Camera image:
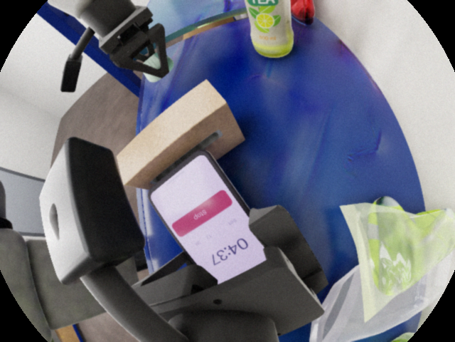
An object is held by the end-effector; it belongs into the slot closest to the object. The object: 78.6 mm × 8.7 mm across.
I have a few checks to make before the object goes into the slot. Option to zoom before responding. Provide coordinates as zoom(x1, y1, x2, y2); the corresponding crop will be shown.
zoom(60, 62, 340, 342)
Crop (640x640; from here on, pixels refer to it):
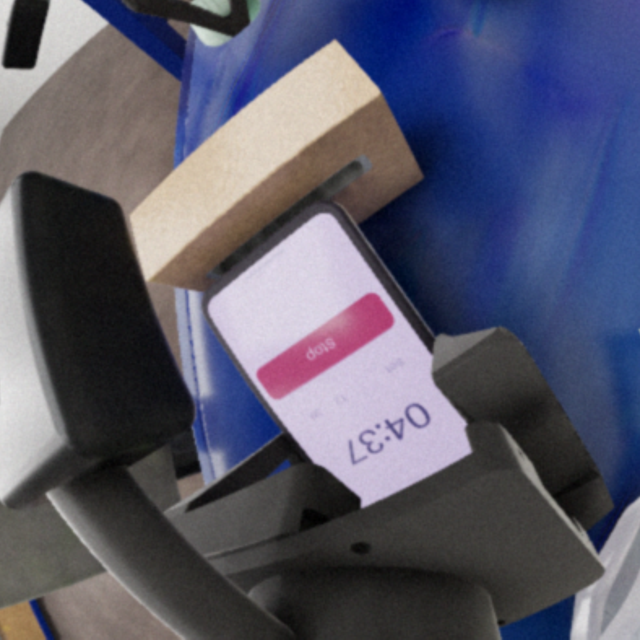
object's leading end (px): (257, 248)
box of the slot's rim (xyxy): [209, 158, 366, 276]
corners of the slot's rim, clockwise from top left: (209, 272), (356, 158), (366, 170), (226, 276)
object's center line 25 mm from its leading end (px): (290, 298)
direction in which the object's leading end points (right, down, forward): [-0.58, -0.81, 0.07]
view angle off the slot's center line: 60°
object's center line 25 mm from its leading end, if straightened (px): (282, 299)
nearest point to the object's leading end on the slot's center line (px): (290, 234)

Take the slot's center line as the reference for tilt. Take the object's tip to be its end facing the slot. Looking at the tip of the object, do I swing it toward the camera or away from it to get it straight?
Away

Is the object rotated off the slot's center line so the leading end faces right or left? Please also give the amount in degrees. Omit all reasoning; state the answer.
7° left

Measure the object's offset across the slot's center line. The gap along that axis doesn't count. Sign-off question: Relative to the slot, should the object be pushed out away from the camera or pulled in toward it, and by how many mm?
Out away from the camera, 2 mm

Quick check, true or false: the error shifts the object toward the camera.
True
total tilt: 15°
